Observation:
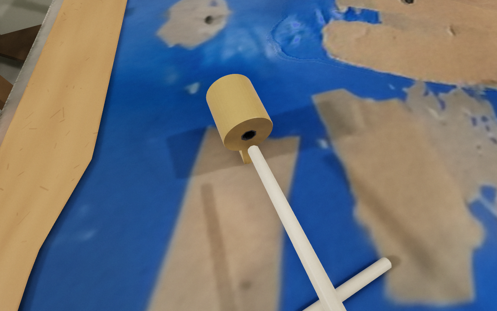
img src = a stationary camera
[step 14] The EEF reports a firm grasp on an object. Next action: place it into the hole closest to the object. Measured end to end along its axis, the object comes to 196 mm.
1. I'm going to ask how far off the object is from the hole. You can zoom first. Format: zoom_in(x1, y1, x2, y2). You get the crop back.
zoom_in(210, 110, 310, 210)
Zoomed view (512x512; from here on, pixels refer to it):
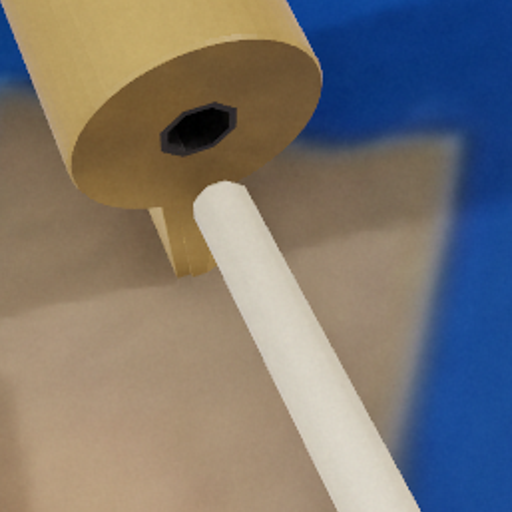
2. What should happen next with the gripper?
Swing the object's rear end 2° to the left and 8° away from the viewer, pivoting on its leading end. Move the object 1.3 mm to the right and 1.6 mm away from the viewer. Then guide it straight in.
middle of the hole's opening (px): (198, 130)
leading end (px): (216, 195)
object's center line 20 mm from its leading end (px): (289, 337)
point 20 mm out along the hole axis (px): (265, 274)
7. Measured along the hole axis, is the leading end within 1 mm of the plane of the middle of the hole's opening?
no
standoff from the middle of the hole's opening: 9.6 mm
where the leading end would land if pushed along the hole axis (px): (185, 128)
